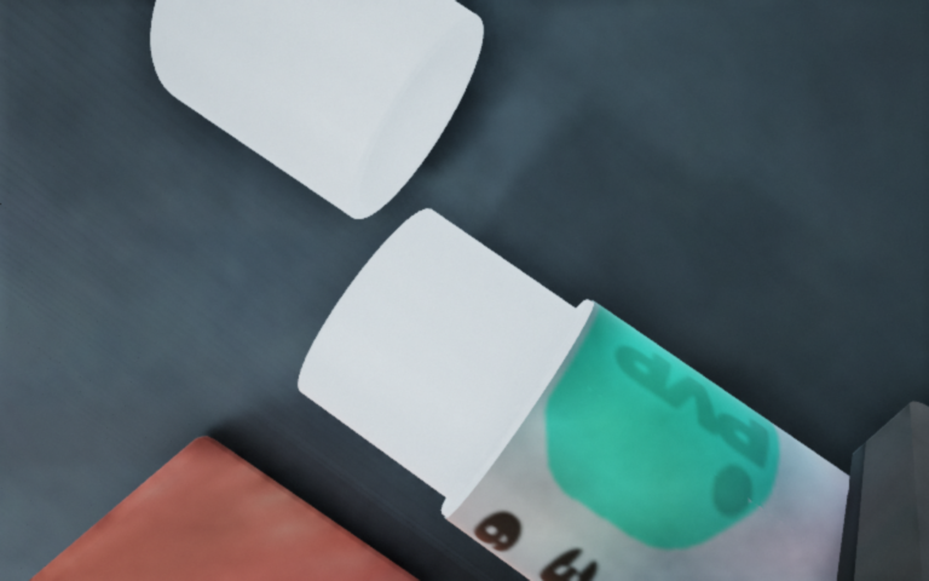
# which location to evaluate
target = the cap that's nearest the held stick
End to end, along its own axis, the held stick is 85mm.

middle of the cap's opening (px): (419, 123)
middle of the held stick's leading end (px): (367, 299)
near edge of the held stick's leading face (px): (338, 300)
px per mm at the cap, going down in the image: 9.9
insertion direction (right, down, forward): [-0.83, -0.56, 0.07]
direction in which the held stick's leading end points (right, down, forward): [-0.82, -0.57, 0.08]
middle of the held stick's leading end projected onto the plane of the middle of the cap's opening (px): (306, 257)
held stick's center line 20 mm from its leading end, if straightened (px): (550, 424)
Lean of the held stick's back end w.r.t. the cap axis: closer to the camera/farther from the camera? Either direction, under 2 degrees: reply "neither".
neither
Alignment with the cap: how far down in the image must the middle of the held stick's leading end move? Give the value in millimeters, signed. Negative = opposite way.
-17
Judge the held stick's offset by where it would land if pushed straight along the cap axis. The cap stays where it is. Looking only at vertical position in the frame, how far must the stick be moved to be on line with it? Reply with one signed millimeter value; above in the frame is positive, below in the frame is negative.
+17 mm
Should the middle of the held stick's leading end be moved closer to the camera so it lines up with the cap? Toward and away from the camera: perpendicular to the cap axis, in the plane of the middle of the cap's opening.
no
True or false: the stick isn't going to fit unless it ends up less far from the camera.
False
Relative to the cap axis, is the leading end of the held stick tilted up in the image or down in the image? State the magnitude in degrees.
1 degree up
